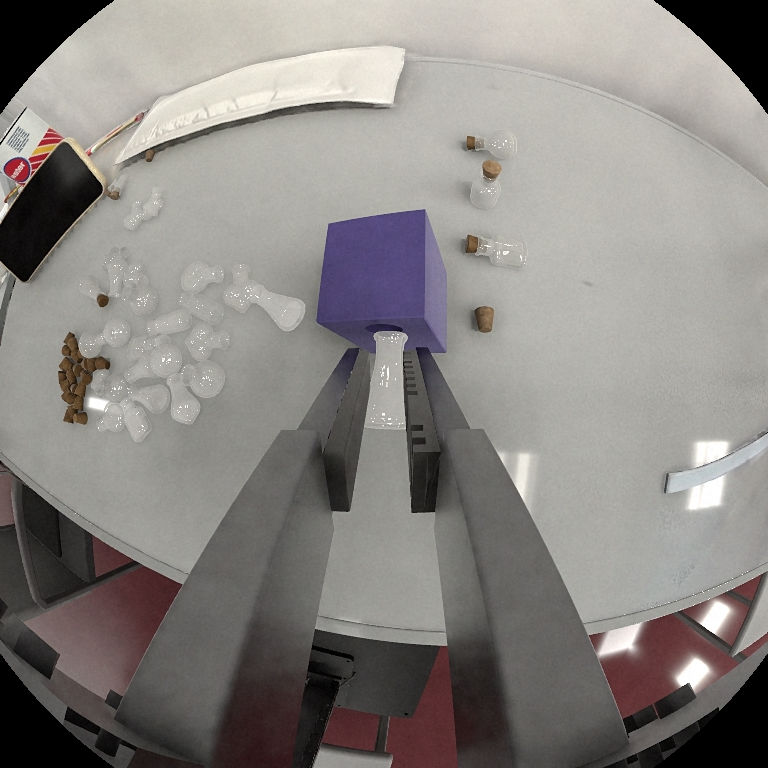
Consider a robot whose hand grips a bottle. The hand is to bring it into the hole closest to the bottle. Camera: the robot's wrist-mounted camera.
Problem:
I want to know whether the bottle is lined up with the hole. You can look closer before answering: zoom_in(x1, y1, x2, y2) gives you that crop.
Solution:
zoom_in(290, 250, 490, 450)
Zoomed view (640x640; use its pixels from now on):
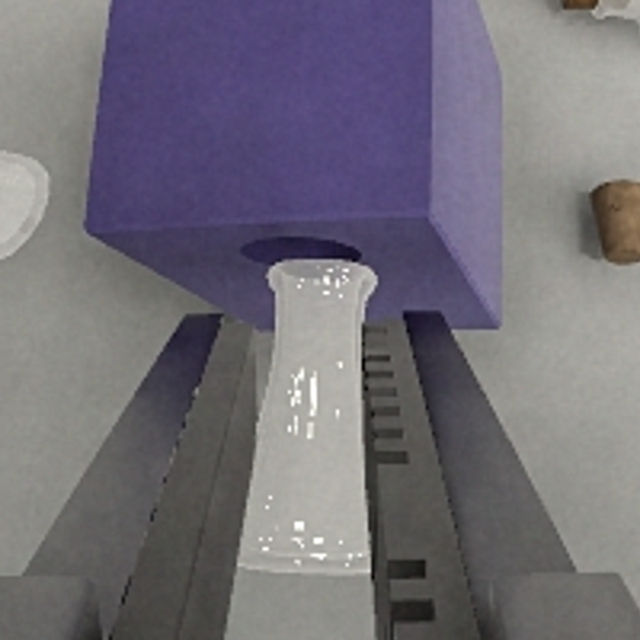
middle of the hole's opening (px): [300, 253]
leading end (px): [322, 269]
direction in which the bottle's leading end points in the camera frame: [0.05, -0.99, 0.10]
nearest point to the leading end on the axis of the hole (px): [298, 278]
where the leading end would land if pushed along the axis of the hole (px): [323, 243]
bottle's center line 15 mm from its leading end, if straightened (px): [315, 426]

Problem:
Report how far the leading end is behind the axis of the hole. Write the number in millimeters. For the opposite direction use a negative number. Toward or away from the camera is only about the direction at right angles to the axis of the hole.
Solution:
-4.0

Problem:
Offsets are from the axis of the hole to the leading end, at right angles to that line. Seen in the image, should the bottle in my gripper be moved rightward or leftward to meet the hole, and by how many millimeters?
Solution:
Leftward, 2.3 mm

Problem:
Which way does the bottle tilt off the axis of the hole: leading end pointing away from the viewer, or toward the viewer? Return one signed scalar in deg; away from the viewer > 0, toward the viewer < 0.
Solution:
0

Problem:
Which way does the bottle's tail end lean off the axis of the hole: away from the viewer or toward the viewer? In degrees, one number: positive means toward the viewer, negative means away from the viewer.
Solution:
0
